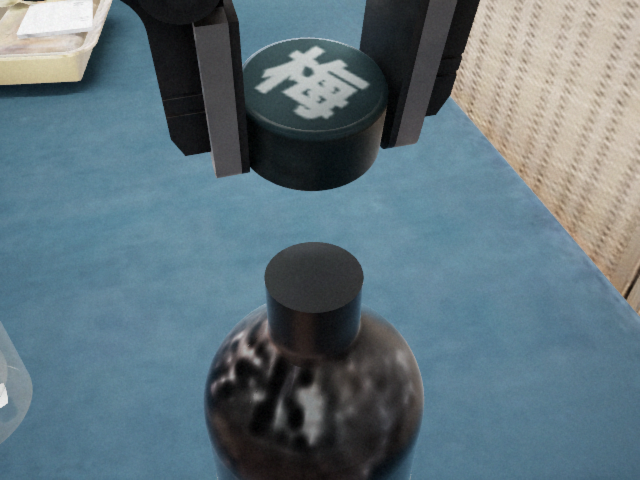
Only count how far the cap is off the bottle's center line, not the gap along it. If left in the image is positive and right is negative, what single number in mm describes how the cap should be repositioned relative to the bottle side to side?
-0.9 mm

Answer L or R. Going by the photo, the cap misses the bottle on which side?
L

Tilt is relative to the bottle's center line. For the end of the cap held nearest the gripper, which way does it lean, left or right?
right

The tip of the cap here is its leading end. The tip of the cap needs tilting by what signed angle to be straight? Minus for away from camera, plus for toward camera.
+11.5°

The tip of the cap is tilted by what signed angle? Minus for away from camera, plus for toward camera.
-11.5°

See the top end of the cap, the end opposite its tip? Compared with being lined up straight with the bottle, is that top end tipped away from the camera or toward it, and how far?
Toward the camera, 11.5 degrees.

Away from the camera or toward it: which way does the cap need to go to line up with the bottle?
toward

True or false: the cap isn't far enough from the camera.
False
